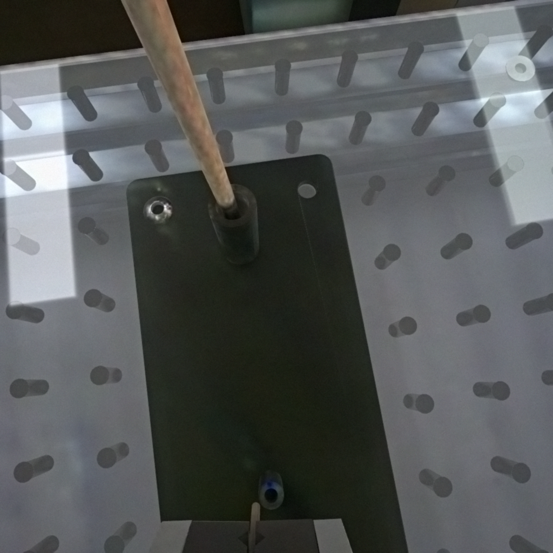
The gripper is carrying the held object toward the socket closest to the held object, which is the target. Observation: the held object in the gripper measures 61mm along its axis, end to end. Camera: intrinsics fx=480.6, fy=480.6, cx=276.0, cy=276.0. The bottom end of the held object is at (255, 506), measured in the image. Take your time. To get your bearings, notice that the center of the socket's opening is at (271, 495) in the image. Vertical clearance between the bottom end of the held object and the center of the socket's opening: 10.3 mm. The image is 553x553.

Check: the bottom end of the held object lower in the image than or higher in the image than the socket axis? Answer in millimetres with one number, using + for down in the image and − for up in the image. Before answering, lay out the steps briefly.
Leading end at (255, 506), socket at (271, 495)
Gap along the axis ≈ 10.3 mm
Pushed straight in, it lands at (256, 495)
Its miss has a component of 0.0 px down in the image
Scale that way ≈ 4.07 px/mm
Offset = 0.0 / 4.07 = 0.0 mm
So: 0.0

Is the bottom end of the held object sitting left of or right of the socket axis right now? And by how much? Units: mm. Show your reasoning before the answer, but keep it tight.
Leading end at (255, 506), socket at (271, 495)
Gap along the axis ≈ 10.3 mm
Pushed straight in, it lands at (256, 495)
Its miss has a component of 14.4 px left
Scale that way ≈ 3.79 px/mm
Offset = 14.4 / 3.79 = 3.8 mm
So: 3.8 mm left

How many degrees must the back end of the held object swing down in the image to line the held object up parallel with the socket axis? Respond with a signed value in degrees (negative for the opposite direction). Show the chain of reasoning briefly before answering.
Leading end at (255, 506)
20 mm back along its center line: (254, 539)
If it were straight, that would be at (253, 532)
The difference has a component of 7.2 px down in the image
At about 5.4 px/mm, that's 7.2 / 5.4 = 1.3 mm
Its back end leans asin(1.3 / 20) = 4° that way, so its leading end points up in the image
So: -4

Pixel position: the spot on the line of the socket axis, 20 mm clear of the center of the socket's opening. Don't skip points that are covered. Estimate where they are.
(272, 517)

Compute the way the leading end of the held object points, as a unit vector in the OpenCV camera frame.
[-0.03, 0.14, 0.99]

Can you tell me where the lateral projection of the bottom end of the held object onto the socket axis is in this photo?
(271, 506)
